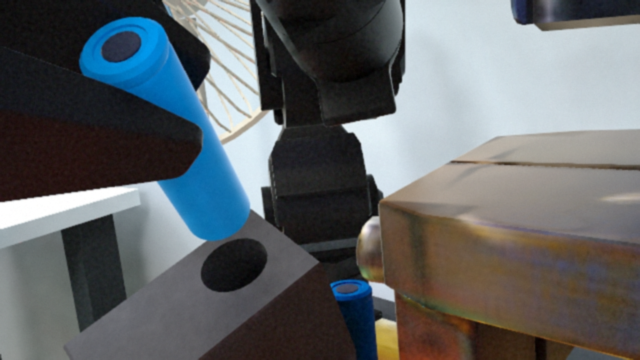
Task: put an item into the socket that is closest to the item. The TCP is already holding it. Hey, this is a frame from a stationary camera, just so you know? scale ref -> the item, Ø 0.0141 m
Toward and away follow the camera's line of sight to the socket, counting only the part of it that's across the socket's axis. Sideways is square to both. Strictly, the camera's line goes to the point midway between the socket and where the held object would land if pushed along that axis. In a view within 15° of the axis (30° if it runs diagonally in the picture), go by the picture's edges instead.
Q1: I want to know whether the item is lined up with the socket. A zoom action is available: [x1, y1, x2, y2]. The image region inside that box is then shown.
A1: [70, 0, 430, 360]
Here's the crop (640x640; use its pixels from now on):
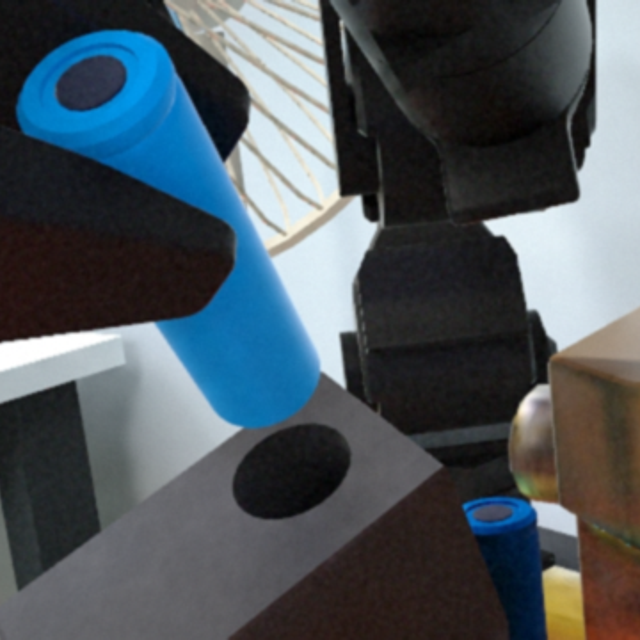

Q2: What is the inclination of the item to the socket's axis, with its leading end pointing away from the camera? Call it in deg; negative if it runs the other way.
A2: 15

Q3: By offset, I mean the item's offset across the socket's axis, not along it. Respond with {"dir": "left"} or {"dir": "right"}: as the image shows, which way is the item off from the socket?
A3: {"dir": "right"}

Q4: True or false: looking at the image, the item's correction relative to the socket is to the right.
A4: False

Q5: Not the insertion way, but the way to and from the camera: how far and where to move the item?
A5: 1 mm closer to the camera

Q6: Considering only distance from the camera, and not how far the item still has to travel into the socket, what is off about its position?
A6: It is too far from the camera

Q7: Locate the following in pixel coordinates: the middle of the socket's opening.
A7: (291, 469)

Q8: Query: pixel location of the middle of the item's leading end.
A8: (265, 380)

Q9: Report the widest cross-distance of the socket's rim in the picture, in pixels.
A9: 127 px

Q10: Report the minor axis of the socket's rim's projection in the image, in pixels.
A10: 84 px

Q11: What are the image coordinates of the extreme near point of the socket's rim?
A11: (311, 509)

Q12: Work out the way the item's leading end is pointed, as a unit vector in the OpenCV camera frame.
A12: [0.19, 0.56, 0.81]

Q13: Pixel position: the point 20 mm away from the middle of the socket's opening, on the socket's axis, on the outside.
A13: (232, 357)

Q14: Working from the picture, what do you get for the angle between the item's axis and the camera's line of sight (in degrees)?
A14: 37°

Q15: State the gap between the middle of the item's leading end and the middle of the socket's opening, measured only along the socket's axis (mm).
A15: 14 mm

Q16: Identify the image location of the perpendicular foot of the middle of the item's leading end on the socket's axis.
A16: (252, 394)

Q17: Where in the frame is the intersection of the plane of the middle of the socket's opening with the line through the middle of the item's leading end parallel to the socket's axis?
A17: (303, 455)
